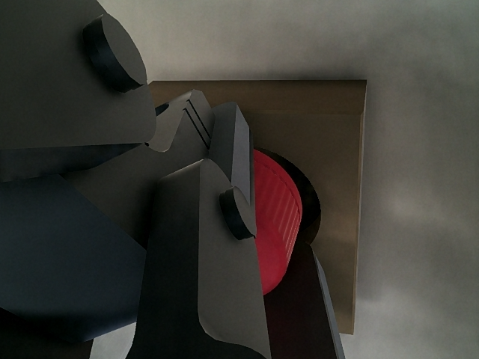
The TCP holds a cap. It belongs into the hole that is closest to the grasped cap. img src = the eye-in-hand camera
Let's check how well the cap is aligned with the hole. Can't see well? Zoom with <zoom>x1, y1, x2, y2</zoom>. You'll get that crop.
<zoom>90, 40, 350, 300</zoom>
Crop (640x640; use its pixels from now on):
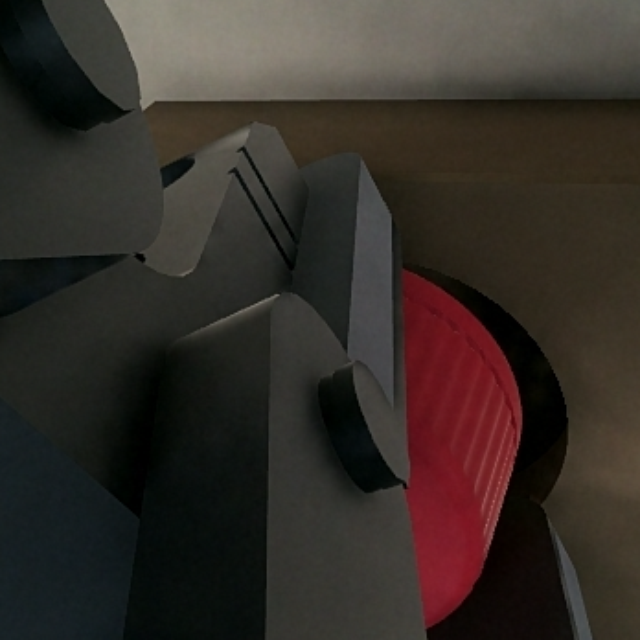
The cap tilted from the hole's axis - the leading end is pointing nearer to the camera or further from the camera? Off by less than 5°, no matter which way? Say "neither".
neither
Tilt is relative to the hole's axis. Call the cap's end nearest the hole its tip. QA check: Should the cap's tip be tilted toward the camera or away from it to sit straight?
The tip should be tilted 3° away from the camera.
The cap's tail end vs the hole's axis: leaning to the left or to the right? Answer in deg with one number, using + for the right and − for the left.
+1
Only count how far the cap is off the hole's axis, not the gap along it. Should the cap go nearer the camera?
No
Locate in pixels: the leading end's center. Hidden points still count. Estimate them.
(351, 398)
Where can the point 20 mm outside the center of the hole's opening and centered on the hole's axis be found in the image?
(323, 567)
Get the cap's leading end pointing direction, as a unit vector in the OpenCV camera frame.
[0.26, -0.57, 0.78]
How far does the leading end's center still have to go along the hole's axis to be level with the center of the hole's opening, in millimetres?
4.5 mm
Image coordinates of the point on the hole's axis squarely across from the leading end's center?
(375, 446)
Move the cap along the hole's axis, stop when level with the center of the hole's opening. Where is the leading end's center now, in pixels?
(366, 369)
